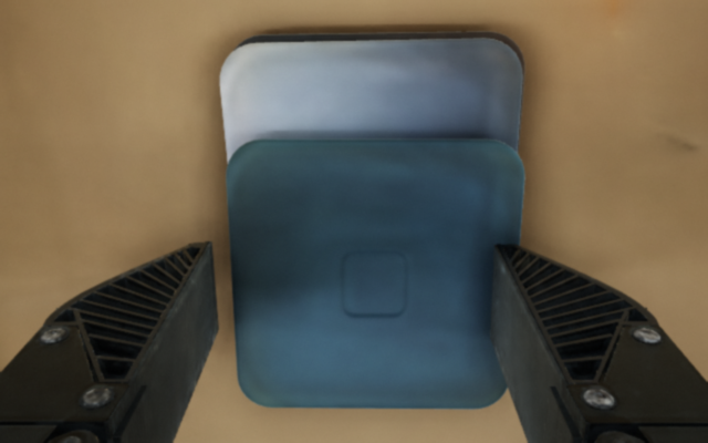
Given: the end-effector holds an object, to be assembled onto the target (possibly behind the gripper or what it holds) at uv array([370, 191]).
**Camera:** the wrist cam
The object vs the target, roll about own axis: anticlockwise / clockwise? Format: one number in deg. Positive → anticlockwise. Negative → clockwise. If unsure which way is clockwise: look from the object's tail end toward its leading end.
-1.1

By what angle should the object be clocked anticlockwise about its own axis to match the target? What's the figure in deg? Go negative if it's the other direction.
1.1

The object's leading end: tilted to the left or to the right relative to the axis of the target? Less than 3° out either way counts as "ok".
ok

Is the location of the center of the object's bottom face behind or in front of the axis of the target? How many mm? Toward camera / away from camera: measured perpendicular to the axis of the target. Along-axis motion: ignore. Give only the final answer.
22.7 mm behind

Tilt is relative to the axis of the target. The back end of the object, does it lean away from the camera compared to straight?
No

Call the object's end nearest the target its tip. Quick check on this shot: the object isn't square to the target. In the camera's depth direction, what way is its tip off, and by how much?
Away from the camera, 5.2°
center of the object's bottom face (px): (373, 280)
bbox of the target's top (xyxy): [213, 38, 526, 317]
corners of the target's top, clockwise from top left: (213, 44), (526, 38), (505, 317), (240, 317)
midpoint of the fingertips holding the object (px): (373, 267)
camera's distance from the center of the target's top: 16.2 cm
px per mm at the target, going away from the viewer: 3.7
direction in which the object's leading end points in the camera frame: [0.01, -0.27, 0.96]
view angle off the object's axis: 21.2°
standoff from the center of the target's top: 5.7 mm
